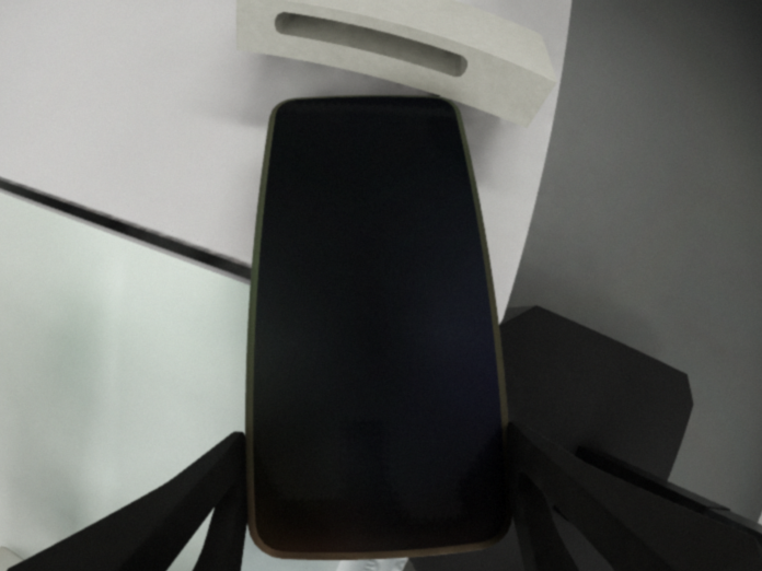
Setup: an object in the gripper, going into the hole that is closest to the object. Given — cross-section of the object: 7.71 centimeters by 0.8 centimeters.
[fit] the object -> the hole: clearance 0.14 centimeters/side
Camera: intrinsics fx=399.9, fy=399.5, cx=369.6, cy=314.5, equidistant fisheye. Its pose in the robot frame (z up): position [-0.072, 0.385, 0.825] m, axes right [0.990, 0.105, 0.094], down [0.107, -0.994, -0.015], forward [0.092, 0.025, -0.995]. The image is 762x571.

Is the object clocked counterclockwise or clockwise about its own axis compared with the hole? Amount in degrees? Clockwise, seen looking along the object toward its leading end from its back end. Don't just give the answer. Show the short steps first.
Across its leading end, its midline runs from (283, 102) to (445, 100)
Matched to the hole, that would run from (282, 92) to (442, 109)
So it's rolled about 10° counterclockwise
Answer: 10° counterclockwise
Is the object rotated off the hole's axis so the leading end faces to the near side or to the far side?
near side
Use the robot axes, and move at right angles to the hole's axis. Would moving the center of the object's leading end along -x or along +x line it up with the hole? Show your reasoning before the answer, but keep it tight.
Move right ≈ -7.0 mm, along [0.97, -0.18, -0.13]
Move to the far side ≈ -21.3 mm, along [-0.19, -0.36, -0.91]
x: -7.0 × 0.97 + -21.3 × -0.19 = -2.7 mm
Answer: -x
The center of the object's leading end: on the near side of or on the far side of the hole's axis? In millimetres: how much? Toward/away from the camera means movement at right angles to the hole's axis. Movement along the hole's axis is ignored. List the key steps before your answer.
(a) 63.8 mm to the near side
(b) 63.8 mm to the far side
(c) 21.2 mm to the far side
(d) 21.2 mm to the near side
Leading end at (365, 98), hole at (370, 40)
Gap along the axis ≈ 11.5 mm
Pushed straight in, it lands at (370, 85)
Its miss has a component of 42.0 px to the far side
Scale that way ≈ 1.98 px/mm
Offset = 42.0 / 1.98 = 21.2 mm
Answer: c
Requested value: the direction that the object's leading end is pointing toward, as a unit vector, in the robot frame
[-0.11, 0.95, -0.28]
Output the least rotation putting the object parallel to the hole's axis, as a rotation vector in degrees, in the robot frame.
[-7, -4, -13]
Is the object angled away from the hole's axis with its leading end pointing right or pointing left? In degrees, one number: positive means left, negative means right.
14
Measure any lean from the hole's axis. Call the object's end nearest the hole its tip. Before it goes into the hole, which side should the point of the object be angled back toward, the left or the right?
It should be angled back toward the right.
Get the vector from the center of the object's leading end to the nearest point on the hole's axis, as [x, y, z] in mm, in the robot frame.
[-2.9, 9.0, 20.3]
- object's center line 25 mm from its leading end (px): (367, 142)
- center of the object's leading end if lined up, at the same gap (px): (364, 52)
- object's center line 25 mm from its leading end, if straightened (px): (352, 134)
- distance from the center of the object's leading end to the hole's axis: 22.4 mm
